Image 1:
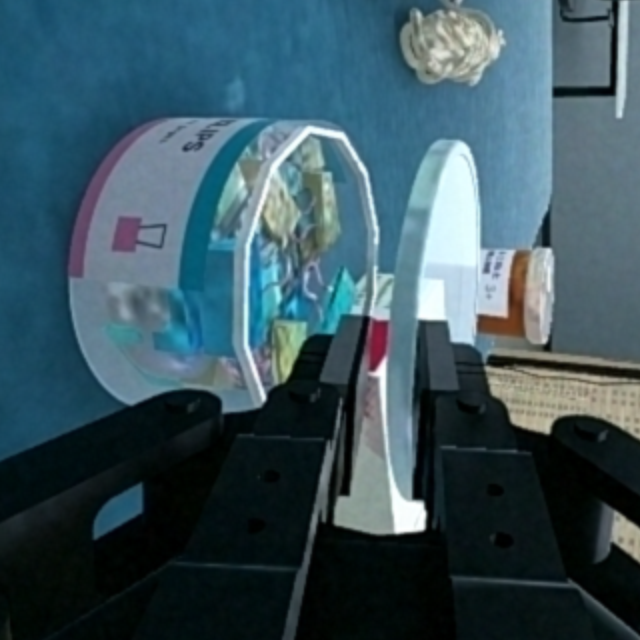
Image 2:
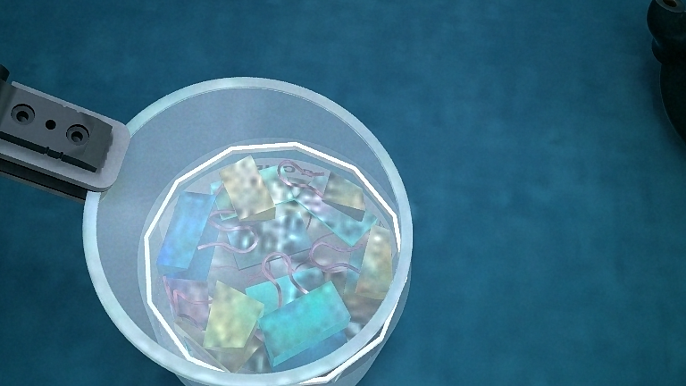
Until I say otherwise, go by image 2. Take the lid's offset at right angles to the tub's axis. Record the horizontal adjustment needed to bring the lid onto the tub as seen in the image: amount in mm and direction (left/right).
8.6 mm right
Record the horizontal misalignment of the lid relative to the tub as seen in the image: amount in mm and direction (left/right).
8.6 mm left
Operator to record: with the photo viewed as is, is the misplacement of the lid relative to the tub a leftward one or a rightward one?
Leftward
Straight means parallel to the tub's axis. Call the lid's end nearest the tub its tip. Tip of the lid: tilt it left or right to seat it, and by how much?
Right by 4°
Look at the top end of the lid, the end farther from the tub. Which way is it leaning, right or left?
Right
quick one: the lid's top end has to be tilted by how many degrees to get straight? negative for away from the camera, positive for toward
-3°
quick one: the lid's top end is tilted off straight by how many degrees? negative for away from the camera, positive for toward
+3°
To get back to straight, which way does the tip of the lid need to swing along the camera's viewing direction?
Toward the camera
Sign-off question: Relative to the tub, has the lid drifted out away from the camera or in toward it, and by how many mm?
In toward the camera, 4.5 mm
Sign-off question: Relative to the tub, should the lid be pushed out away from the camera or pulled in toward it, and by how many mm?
Out away from the camera, 4.5 mm
